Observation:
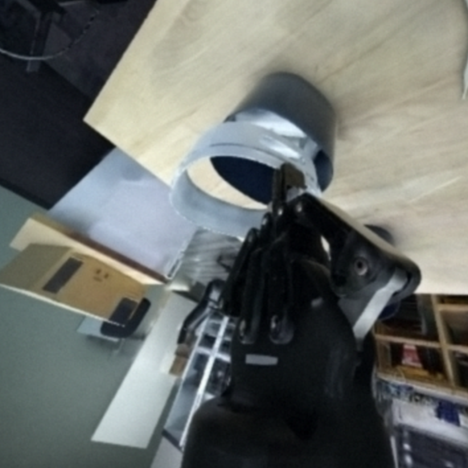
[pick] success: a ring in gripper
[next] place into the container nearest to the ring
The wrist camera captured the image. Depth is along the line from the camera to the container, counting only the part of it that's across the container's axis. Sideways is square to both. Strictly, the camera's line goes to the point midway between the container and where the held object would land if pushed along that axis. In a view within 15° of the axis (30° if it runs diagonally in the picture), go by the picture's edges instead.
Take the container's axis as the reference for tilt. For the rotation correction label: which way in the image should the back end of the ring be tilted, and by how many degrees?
Left, 12°
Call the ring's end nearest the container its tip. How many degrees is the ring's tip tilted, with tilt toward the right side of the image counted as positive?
-12°
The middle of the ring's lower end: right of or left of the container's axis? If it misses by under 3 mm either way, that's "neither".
left
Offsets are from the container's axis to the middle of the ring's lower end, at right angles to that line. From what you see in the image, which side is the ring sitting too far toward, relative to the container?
The left
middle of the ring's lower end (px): [250, 175]
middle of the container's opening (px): [267, 168]
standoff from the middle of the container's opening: 18.7 mm
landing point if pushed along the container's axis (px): [256, 163]
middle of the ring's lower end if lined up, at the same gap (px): [263, 179]
